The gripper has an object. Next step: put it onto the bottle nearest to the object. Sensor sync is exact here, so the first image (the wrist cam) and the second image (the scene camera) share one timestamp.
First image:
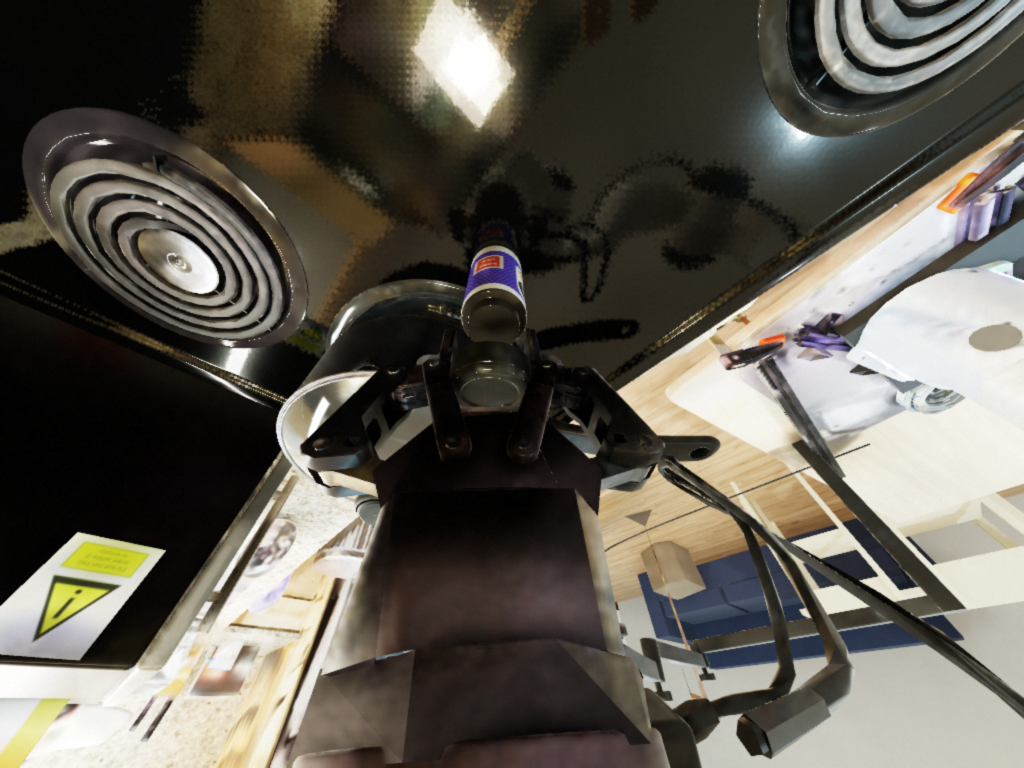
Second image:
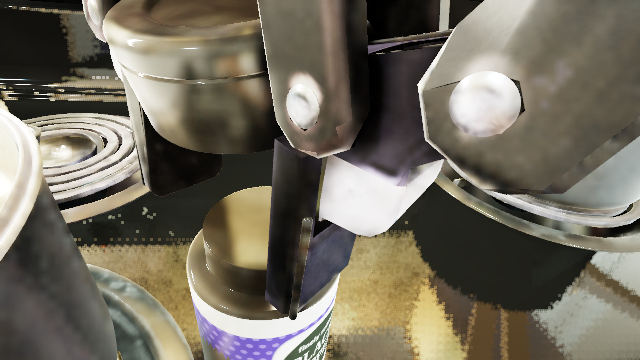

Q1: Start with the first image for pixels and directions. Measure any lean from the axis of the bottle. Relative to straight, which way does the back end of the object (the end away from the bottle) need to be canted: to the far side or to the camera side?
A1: Camera side
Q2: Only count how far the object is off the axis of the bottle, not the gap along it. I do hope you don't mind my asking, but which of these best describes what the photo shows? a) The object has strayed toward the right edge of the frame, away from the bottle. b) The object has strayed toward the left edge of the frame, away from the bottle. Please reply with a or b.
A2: b
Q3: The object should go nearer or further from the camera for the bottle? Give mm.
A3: Nearer, 2.1 mm.
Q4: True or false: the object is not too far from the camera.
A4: False
